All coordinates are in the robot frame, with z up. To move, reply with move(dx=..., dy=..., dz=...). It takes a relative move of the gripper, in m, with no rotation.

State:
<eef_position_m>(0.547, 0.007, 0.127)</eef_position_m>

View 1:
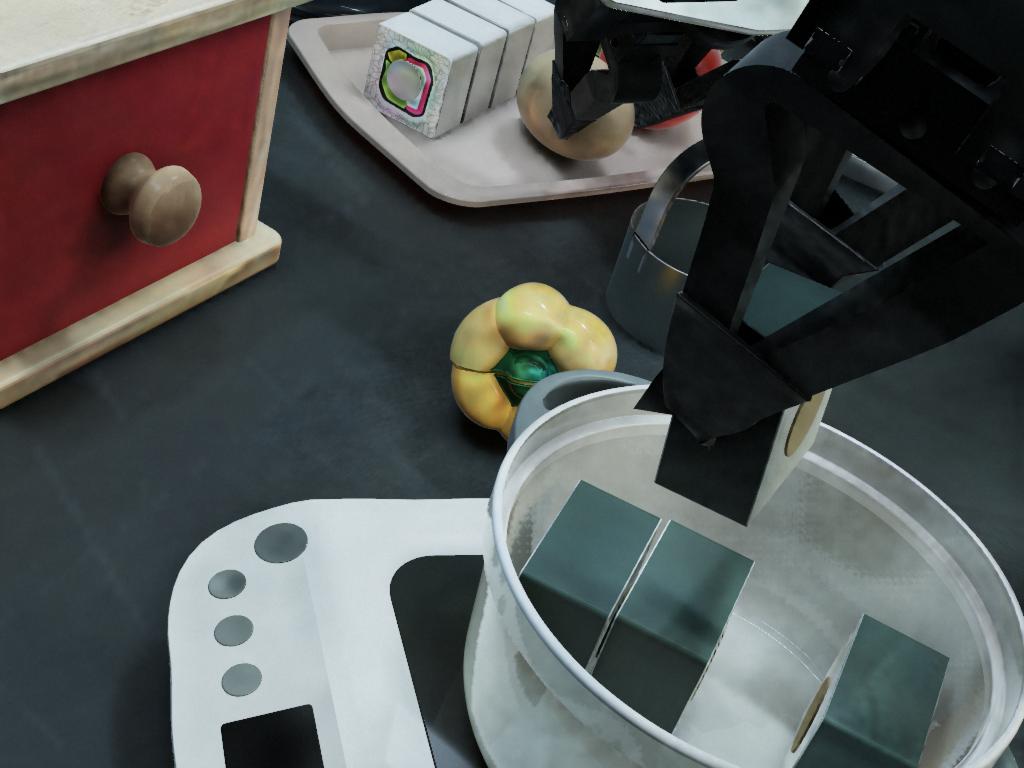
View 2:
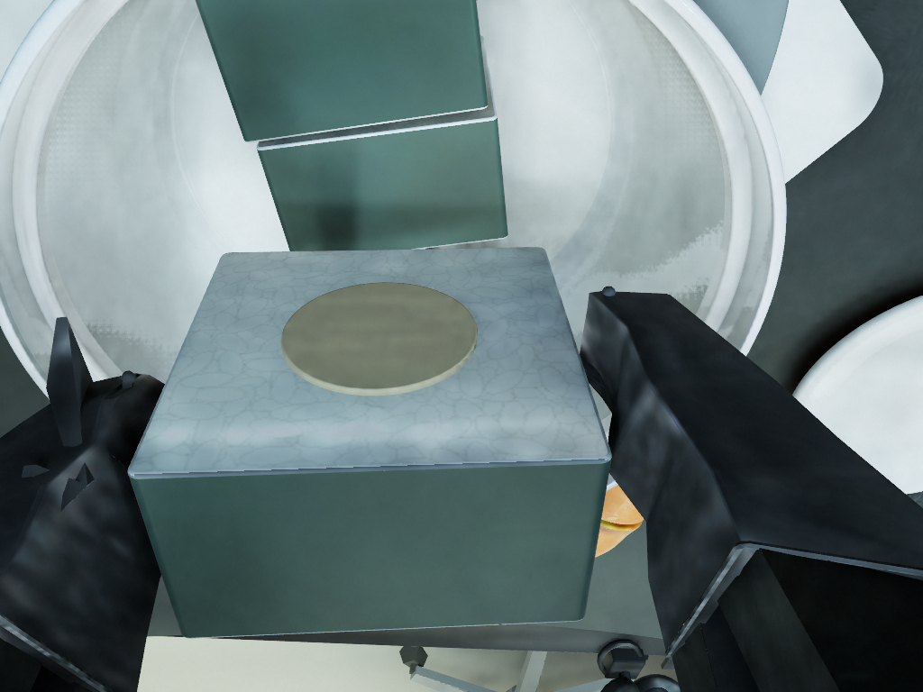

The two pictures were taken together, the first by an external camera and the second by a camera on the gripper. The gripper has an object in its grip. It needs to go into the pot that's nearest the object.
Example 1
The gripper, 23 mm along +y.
move(dx=0.000, dy=0.023, dz=0.000)
